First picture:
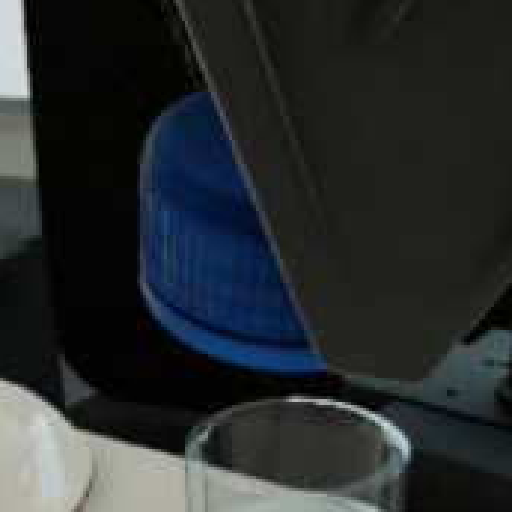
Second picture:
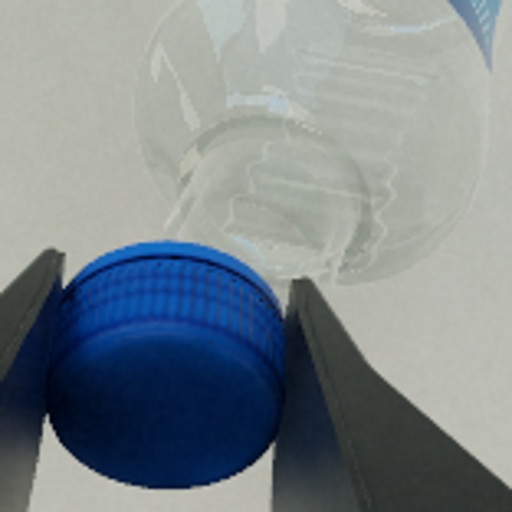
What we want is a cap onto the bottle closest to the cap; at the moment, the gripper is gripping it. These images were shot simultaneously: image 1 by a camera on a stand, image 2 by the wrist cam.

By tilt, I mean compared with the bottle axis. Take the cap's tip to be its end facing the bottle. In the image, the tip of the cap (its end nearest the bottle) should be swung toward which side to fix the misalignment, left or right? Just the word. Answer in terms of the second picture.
right
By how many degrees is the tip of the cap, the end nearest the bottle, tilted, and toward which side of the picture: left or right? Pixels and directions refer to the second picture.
16° to the left
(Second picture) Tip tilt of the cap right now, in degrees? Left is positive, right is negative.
+16°
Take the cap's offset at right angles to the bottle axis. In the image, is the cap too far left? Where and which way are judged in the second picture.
Yes
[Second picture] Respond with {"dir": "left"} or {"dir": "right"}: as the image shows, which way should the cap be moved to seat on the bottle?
{"dir": "right"}
